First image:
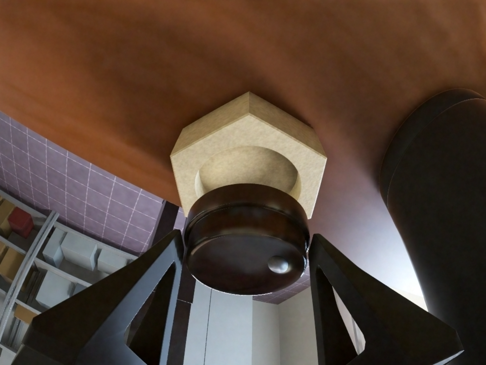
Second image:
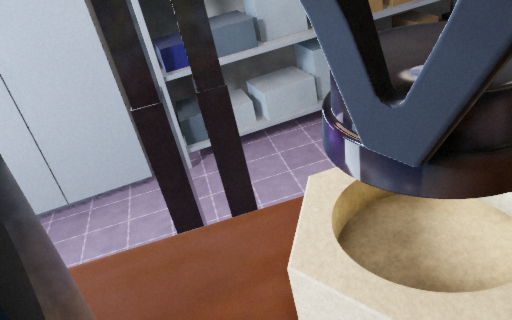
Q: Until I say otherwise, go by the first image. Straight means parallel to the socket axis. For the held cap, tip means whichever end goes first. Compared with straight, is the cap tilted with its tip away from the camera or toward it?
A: It's tilted with its tip away from the camera.
